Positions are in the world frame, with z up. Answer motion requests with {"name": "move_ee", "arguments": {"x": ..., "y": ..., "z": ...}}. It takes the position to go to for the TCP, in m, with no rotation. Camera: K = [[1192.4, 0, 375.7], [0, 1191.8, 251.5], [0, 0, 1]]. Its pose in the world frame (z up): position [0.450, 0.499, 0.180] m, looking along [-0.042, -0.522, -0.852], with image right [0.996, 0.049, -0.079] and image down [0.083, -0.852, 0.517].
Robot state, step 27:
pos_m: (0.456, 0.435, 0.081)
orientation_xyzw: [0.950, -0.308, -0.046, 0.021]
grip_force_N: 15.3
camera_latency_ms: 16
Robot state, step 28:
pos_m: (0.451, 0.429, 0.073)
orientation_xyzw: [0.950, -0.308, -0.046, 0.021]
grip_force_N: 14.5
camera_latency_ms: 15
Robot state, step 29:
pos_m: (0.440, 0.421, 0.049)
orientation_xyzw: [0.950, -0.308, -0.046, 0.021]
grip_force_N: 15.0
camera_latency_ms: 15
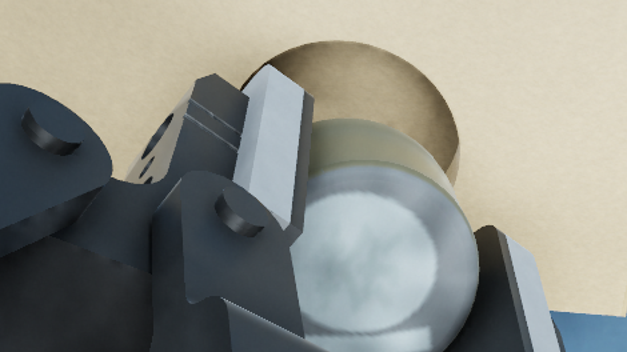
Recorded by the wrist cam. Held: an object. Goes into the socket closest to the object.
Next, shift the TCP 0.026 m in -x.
{"name": "move_ee", "arguments": {"x": 0.414, "y": 0.421, "z": 0.049}}
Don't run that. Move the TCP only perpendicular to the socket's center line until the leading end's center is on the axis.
{"name": "move_ee", "arguments": {"x": 0.438, "y": 0.422, "z": 0.049}}
